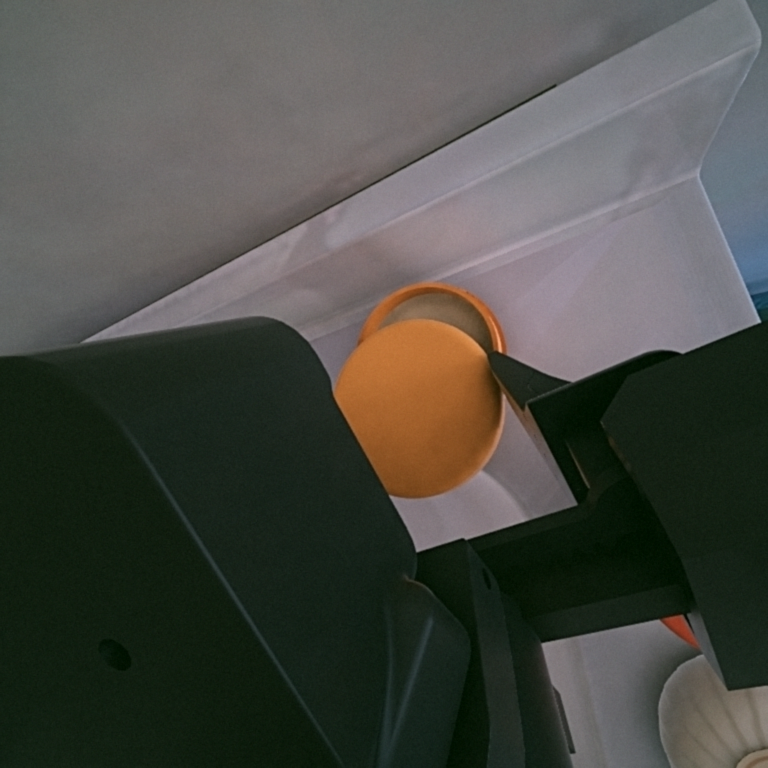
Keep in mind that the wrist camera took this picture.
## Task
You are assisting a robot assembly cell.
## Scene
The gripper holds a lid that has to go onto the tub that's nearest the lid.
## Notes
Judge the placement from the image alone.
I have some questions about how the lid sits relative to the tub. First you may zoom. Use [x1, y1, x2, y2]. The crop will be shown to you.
[220, 200, 610, 590]
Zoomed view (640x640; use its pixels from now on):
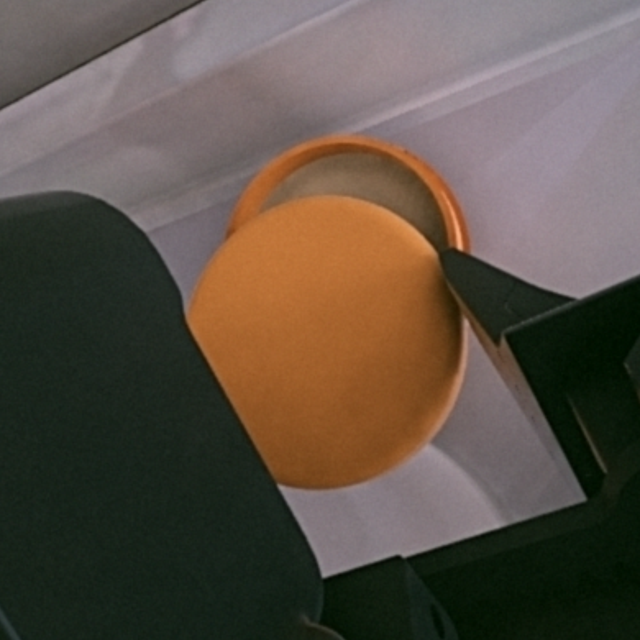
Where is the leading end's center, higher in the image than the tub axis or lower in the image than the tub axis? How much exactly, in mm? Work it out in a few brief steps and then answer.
Leading end at [322, 342], tub at [330, 256]
Gap along the axis ≈ 7.1 mm
Pushed straight on, it lands at [331, 342]
Its miss has a component of 83.8 px toward the bottom of the picture
Scale that way ≈ 3.68 px/mm
Offset = 83.8 / 3.68 = 22.8 mm
=> lower, 22.8 mm
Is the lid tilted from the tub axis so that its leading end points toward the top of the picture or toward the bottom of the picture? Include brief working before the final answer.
Leading end at [322, 342]
10 mm back along its center line: [308, 336]
If it were straight, that would be at [309, 341]
The difference has a component of 4.4 px toward the top of the picture
At about 4.05 px/mm, that's 4.4 / 4.05 = 1.1 mm
Its tail end leans asin(1.1 / 10) = 6° that way, so its leading end points toward the bottom of the picture
=> down
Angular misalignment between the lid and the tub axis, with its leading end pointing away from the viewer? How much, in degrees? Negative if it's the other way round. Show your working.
If it were straight, the lid would be seen about 19° from end-on
It's seen about 22° from end-on
Its tail end leans 22 - 19 = 3° away from the viewer, so its leading end points toward the viewer
=> -3
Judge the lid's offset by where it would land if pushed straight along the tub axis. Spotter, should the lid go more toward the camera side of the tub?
No
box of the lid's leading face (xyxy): [202, 207, 467, 487]
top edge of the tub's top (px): [359, 134]
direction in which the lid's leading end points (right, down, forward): [0.43, 0.19, 0.88]
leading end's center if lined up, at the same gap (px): [322, 252]
